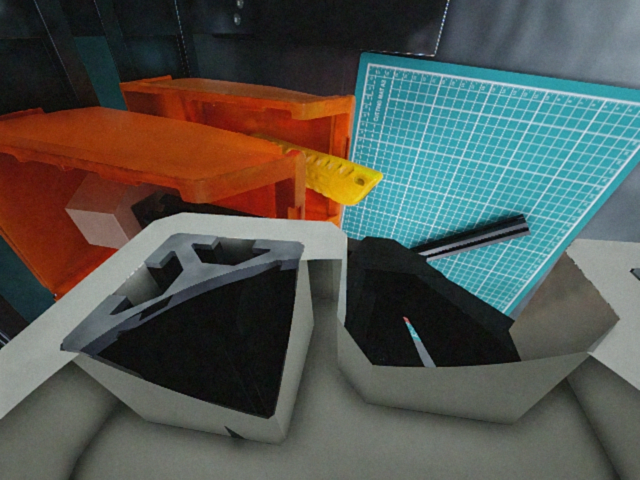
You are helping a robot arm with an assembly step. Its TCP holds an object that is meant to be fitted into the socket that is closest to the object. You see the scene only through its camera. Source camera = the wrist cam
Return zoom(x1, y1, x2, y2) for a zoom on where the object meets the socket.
zoom(100, 160, 210, 270)
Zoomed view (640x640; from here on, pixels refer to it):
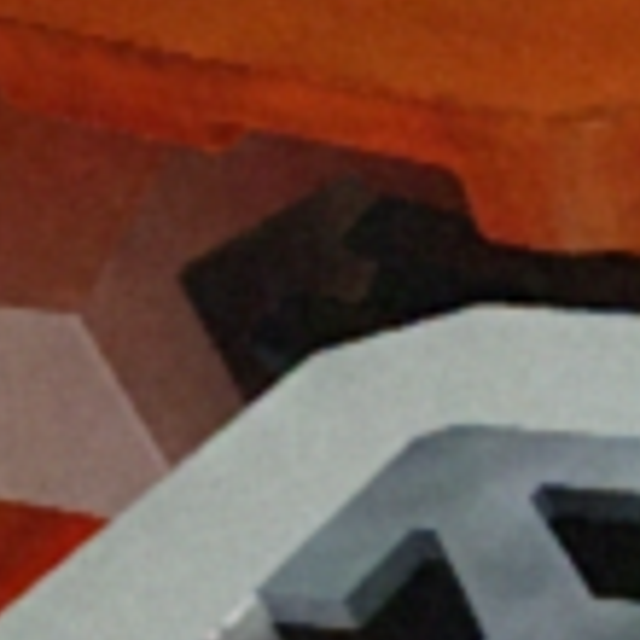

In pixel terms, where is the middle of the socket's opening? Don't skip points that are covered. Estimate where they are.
[319, 316]

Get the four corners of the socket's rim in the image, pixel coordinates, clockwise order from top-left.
[172, 271], [356, 168], [441, 353], [281, 467]

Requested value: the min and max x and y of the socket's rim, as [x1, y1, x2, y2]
[172, 168, 441, 467]

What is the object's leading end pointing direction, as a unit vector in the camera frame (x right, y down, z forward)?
[-0.92, -0.23, 0.33]

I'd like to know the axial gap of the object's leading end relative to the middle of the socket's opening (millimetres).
3

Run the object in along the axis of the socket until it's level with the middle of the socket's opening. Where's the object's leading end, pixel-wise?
[352, 329]

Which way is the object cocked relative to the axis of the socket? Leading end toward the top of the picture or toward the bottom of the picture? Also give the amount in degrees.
7° up

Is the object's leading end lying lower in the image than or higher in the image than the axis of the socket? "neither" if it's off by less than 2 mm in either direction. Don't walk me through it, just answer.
neither

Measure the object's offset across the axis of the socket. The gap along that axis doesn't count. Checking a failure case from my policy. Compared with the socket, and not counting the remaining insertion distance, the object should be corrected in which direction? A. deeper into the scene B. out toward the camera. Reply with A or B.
B

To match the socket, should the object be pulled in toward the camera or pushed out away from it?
Pulled in

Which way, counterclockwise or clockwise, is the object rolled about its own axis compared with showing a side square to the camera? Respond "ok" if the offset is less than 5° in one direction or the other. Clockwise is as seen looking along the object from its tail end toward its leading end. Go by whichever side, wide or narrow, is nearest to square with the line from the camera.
clockwise

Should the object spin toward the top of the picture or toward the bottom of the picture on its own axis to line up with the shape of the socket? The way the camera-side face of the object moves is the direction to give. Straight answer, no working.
up

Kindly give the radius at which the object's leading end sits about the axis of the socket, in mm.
4
